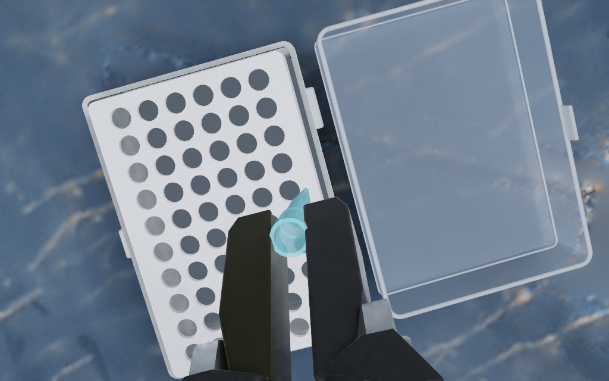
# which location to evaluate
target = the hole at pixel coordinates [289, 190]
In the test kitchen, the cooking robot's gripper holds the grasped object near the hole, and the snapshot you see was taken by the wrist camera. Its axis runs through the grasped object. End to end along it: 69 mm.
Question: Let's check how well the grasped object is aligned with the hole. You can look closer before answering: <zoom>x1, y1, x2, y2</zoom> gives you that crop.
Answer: <zoom>280, 140, 380, 240</zoom>
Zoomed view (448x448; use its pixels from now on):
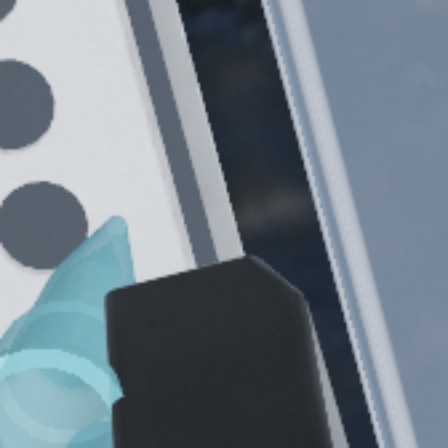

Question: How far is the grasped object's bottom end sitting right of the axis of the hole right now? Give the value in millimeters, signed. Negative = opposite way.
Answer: 6.8

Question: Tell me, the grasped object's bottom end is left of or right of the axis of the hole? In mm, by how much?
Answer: right, 6.8 mm

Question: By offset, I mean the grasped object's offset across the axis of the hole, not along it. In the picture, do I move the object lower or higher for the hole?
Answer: Move it lower in the picture.

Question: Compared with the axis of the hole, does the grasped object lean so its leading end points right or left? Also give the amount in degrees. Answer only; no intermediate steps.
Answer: right, 1 degree

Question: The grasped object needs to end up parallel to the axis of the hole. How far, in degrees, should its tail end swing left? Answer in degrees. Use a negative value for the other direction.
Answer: -1
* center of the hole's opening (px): (41, 228)
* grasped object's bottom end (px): (116, 225)
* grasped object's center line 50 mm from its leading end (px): (69, 357)
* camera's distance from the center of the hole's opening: 22.8 cm
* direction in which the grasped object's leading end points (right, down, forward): [0.06, -0.15, 0.99]
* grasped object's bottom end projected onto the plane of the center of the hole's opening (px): (123, 188)
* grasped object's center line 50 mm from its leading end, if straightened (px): (91, 365)
